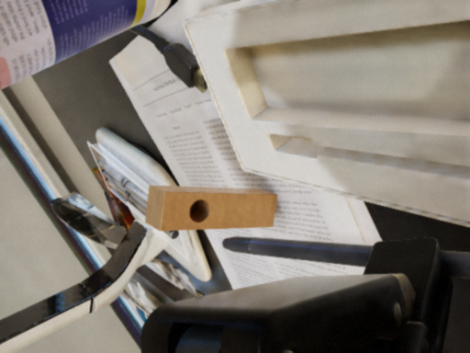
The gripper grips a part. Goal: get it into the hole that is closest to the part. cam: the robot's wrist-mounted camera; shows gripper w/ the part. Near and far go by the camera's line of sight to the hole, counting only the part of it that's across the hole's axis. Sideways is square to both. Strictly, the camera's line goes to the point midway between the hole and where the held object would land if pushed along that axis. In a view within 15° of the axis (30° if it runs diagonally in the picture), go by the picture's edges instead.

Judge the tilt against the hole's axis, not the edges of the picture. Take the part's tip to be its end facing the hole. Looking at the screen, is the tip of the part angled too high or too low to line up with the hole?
Too low

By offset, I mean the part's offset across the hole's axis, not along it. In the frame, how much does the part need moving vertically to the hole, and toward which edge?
9.8 mm, toward the top edge

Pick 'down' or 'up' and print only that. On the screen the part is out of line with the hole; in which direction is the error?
down

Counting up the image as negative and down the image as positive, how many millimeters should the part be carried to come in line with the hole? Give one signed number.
-9.8 mm
